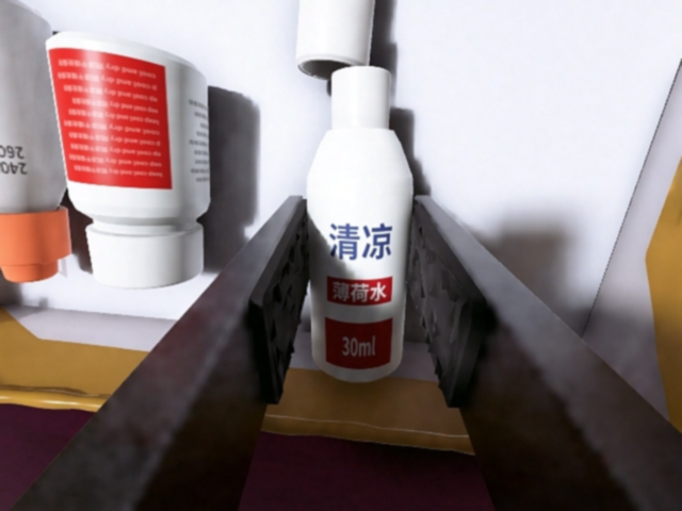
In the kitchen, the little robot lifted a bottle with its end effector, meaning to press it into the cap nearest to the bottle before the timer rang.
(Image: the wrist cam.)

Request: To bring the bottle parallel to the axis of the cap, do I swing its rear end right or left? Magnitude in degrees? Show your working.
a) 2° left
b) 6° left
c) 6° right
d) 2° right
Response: Leading end at [361, 74]
50 mm back along its center line: [358, 268]
If it were straight, that would be at [340, 268]
The difference has a component of 17.6 px right
At about 3.43 px/mm, that's 17.6 / 3.43 = 5.1 mm
Its rear end leans asin(5.1 / 50) = 6° that way, so its leading end points left
Answer: b

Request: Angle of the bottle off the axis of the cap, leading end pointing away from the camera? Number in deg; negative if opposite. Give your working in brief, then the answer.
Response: If it were straight, the bottle would be seen about 75° from end-on
It's seen about 76° from end-on
Its rear end leans 76 - 75 = 1° away from the camera, so its leading end points towards the camera
Answer: -1

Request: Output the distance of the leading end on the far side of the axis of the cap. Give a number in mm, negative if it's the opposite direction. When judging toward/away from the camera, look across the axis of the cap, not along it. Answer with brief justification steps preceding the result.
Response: Leading end at [361, 74], cap at [331, 71]
Gap along the axis ≈ 1.3 mm
Pushed straight in, it lands at [361, 68]
Its miss has a component of 6.4 px towards the camera
Scale that way ≈ 1.29 px/mm
Offset = 6.4 / 1.29 = 5.0 mm
Answer: -5.0

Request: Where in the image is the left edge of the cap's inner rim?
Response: [303, 67]

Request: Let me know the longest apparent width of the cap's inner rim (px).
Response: 57

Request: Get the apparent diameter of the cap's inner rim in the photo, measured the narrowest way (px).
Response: 18

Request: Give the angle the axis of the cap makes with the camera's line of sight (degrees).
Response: 75

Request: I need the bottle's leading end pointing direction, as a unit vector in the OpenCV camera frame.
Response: [0.00, -0.96, -0.29]
